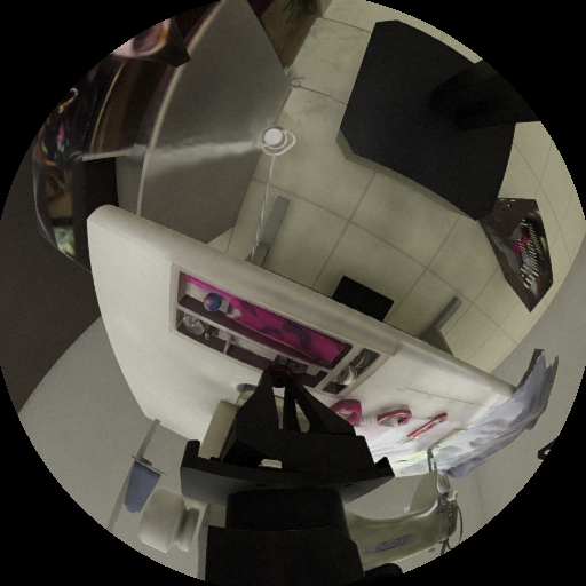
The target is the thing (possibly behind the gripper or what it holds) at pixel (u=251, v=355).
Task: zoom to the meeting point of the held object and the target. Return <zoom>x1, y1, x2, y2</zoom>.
<zoom>190, 280, 390, 480</zoom>
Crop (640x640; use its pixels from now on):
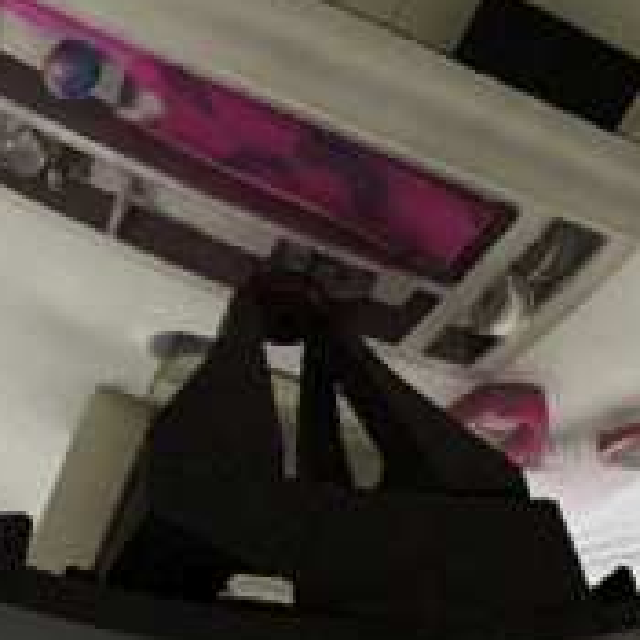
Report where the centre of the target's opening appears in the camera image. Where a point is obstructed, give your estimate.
x=197, y=240
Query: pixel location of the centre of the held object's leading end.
x=284, y=295
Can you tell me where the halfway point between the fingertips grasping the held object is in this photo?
x=277, y=313
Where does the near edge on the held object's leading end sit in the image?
x=293, y=267
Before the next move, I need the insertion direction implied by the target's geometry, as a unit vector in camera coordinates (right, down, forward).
[0.13, -0.51, 0.85]
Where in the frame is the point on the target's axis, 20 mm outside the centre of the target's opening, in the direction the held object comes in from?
x=175, y=299
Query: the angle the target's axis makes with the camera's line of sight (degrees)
52.0 degrees
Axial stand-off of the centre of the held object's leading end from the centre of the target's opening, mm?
10 mm
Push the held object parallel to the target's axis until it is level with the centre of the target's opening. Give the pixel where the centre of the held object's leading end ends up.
x=291, y=267
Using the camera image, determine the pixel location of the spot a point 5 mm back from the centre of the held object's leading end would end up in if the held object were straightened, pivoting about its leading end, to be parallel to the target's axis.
x=281, y=311
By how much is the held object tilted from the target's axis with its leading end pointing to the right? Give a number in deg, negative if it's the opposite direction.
-7.9
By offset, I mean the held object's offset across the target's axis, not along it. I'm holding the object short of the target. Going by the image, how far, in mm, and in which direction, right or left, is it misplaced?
26 mm, right
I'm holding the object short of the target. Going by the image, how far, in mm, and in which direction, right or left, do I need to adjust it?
26 mm, left
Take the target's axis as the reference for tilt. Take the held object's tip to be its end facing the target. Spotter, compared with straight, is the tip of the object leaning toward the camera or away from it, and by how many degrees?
Away from the camera, 10.5°
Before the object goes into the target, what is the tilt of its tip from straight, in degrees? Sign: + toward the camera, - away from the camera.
-10.5°
